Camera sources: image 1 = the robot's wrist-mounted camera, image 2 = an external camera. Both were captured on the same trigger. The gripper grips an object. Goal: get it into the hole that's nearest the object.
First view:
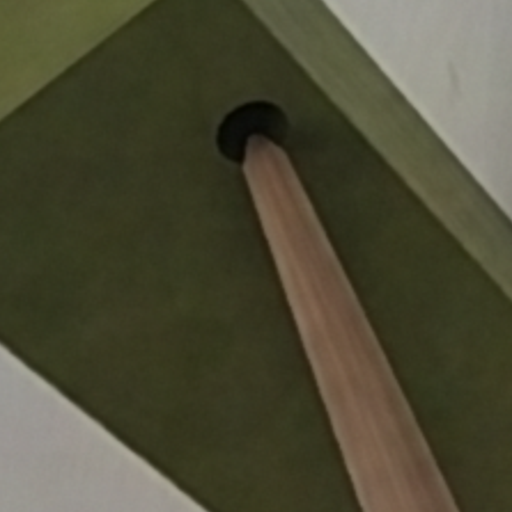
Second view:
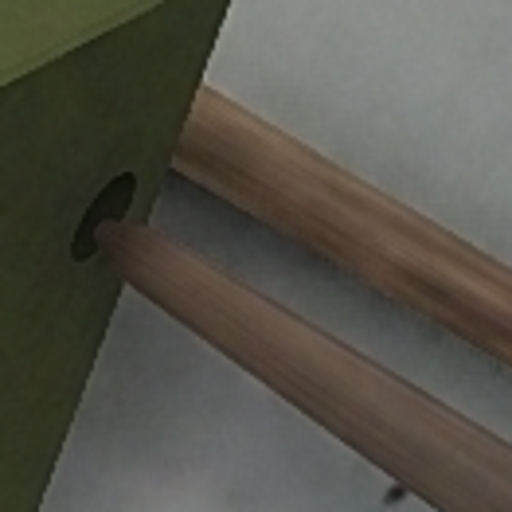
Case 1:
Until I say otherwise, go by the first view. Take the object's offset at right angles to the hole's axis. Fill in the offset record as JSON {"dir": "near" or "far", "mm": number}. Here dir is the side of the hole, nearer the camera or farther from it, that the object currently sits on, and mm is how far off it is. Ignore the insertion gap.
{"dir": "far", "mm": 1}

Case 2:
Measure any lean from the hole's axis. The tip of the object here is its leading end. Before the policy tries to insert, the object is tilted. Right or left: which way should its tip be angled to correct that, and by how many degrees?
Left, 3 degrees

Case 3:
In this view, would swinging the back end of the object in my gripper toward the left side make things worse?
Yes
